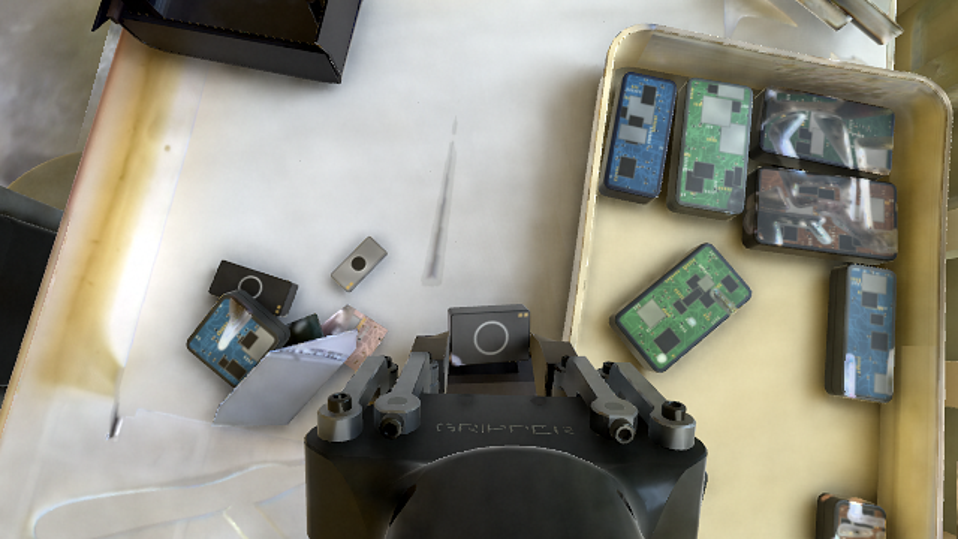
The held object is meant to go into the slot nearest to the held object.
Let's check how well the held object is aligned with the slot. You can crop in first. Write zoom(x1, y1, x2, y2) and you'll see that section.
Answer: zoom(410, 250, 610, 450)
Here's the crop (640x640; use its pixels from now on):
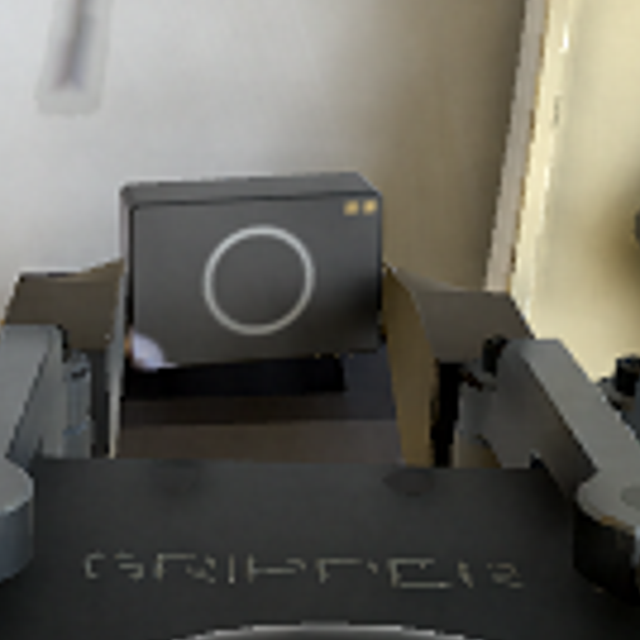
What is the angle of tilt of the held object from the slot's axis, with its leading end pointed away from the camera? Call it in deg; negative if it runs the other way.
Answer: -4.4
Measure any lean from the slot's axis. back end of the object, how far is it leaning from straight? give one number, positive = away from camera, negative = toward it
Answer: +4.4°
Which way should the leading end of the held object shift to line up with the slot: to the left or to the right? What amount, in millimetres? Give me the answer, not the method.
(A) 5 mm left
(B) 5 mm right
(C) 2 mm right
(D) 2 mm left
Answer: A
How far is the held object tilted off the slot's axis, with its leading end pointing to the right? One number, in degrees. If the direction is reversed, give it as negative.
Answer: -1.6
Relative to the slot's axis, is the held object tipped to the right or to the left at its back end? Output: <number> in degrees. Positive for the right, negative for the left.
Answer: 1.6
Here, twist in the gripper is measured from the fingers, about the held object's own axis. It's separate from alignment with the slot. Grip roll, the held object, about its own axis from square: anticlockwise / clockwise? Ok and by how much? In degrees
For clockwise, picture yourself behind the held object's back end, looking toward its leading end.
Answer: 10.7° anticlockwise
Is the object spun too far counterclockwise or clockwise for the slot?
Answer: Counterclockwise
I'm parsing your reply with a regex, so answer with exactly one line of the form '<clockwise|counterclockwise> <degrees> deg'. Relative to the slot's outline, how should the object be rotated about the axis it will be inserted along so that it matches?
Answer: clockwise 10.4 deg
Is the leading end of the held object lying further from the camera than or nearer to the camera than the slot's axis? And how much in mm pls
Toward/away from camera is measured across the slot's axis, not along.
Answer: 1 mm nearer
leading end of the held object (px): (250, 348)
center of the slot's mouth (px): (216, 378)
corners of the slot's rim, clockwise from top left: (91, 364), (340, 356), (347, 393), (86, 401)
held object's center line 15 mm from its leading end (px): (250, 248)
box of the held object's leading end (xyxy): [120, 326, 382, 372]
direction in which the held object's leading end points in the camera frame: [0.00, 0.98, 0.20]
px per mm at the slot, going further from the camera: 3.2
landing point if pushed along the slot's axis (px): (250, 379)
